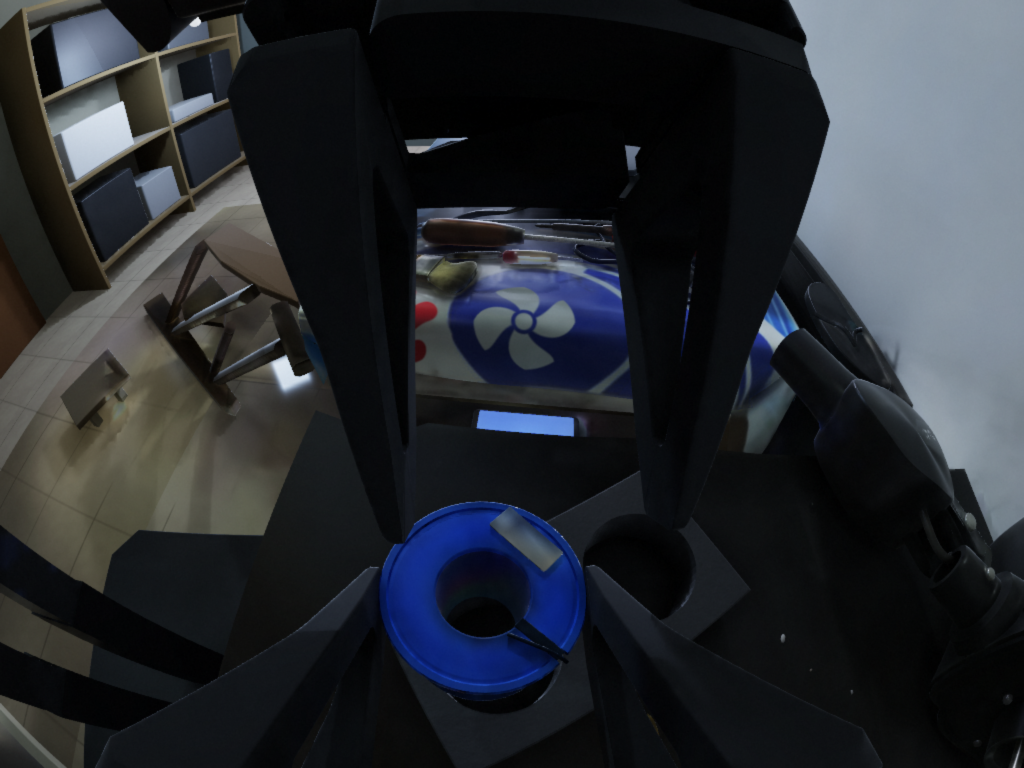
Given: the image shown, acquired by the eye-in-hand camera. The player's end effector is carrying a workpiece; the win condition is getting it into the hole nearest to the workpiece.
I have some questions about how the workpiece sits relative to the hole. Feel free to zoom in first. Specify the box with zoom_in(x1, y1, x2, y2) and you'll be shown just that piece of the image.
zoom_in(330, 498, 600, 768)
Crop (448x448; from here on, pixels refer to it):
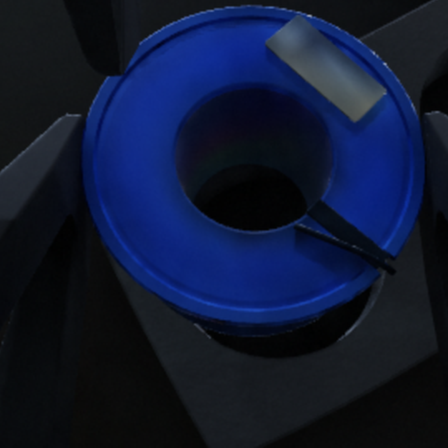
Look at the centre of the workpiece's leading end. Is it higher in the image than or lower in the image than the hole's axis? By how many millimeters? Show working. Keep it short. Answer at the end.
Bottom at (250, 217), hole at (275, 252)
Gap along the axis ≈ 37.3 mm
Pushed straight in, it lands at (254, 249)
Its miss has a component of 2.6 px toward the top of the picture
Scale that way ≈ 3.98 px/mm
Offset = 2.6 / 3.98 = 0.7 mm
So: higher, 0.7 mm
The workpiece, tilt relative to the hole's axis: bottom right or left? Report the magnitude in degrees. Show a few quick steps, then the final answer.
Bottom at (250, 217)
30 mm back along its center line: (252, 176)
If it were straight, that would be at (244, 178)
The difference has a component of 7.9 px right
At about 6.54 px/mm, that's 7.9 / 6.54 = 1.2 mm
Its back end leans asin(1.2 / 30) = 2° that way, so its bottom points left
So: left, 2°
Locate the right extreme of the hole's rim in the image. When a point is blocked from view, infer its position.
(387, 251)
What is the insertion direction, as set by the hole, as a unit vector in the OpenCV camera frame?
[-0.03, 0.69, 0.72]
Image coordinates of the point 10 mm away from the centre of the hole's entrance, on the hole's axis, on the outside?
(276, 245)
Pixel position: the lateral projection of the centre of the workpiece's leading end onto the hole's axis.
(276, 221)
